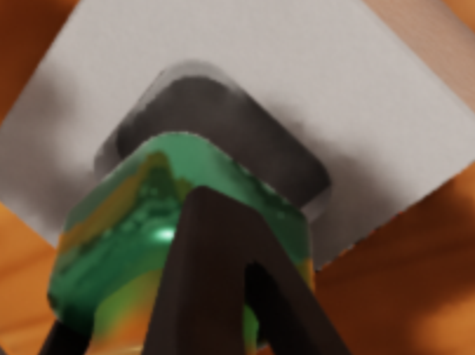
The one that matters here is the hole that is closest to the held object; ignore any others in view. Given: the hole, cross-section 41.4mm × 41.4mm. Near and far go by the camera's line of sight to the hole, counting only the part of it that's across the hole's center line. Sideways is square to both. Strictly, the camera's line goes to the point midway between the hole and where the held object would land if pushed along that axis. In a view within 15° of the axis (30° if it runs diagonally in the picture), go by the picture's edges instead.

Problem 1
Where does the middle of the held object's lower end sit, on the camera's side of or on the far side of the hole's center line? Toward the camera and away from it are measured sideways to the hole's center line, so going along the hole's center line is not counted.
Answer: Far side
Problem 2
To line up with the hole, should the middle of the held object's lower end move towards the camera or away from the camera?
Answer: Towards
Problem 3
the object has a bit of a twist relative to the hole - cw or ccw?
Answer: cw
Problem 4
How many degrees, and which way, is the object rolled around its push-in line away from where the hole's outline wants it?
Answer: 6.2° clockwise.
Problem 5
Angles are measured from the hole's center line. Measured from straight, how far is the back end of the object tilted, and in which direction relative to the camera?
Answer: 3.8°, away from the camera
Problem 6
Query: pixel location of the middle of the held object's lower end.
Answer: (185, 223)
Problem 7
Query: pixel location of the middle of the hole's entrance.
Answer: (205, 181)
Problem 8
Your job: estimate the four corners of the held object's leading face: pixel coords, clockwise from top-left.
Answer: (51, 222), (175, 110), (326, 224), (192, 306)
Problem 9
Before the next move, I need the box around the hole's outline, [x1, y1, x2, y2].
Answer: [78, 38, 352, 293]
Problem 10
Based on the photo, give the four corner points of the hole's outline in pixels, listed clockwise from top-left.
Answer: (188, 38), (352, 190), (218, 293), (78, 173)
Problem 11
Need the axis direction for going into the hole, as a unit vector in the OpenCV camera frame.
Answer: [0.36, -0.60, 0.71]
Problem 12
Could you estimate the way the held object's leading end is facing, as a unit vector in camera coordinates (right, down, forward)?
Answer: [0.10, -0.78, 0.62]
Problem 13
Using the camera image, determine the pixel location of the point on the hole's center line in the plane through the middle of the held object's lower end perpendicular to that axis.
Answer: (192, 202)
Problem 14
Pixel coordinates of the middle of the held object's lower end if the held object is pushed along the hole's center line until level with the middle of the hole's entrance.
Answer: (198, 201)
